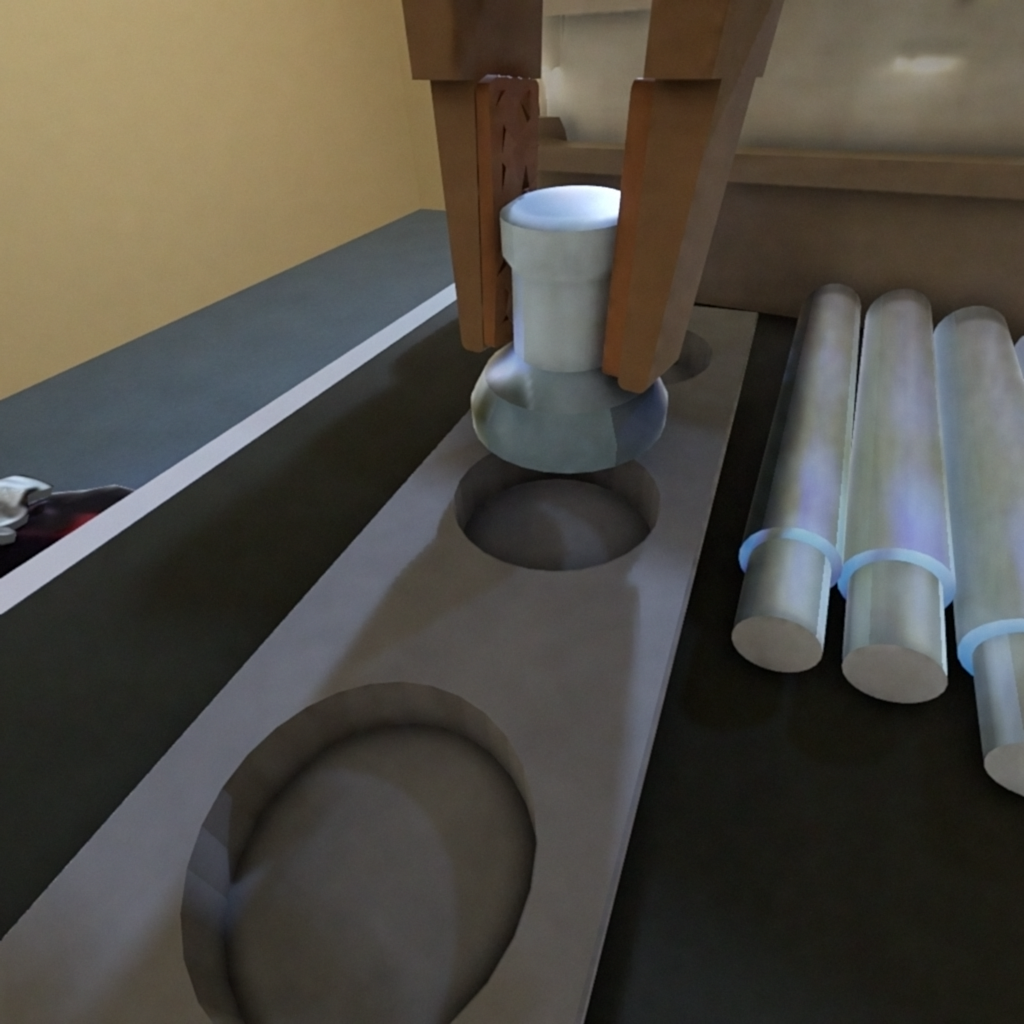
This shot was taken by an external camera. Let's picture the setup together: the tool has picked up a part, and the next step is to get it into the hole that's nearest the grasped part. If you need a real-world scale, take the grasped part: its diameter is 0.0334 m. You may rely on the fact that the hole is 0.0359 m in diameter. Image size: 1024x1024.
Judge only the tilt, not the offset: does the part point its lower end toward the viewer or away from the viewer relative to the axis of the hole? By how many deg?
1° away
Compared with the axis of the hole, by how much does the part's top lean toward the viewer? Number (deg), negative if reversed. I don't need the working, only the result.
1
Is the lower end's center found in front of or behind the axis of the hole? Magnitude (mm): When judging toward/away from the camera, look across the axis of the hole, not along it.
10 mm behind
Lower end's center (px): [567, 413]
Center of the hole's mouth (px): [555, 495]
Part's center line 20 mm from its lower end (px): [568, 302]
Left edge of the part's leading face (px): [473, 414]
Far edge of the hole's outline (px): [556, 437]
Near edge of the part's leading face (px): [568, 473]
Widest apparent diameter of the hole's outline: 207 px
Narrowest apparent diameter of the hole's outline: 133 px
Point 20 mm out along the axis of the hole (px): [555, 394]
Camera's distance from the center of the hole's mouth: 9.9 cm
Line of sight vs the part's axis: 57°
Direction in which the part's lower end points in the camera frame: [0.06, 0.73, 0.68]
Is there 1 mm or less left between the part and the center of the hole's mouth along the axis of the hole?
No
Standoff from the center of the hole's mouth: 10 mm
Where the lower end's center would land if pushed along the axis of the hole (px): [567, 459]
